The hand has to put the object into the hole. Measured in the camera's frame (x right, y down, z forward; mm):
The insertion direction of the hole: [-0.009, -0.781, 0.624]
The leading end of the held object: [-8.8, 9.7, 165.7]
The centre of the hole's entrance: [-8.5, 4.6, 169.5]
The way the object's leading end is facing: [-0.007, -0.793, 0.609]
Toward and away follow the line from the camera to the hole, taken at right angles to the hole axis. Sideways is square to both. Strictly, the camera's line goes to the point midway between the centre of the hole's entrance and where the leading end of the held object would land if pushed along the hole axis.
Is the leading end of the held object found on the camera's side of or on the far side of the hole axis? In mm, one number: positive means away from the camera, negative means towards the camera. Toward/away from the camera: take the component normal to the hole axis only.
0.2
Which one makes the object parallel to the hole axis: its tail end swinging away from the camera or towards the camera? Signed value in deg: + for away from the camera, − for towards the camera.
-1
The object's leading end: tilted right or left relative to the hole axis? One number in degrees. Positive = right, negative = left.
0
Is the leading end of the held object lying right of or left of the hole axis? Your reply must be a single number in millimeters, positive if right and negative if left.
-0.3
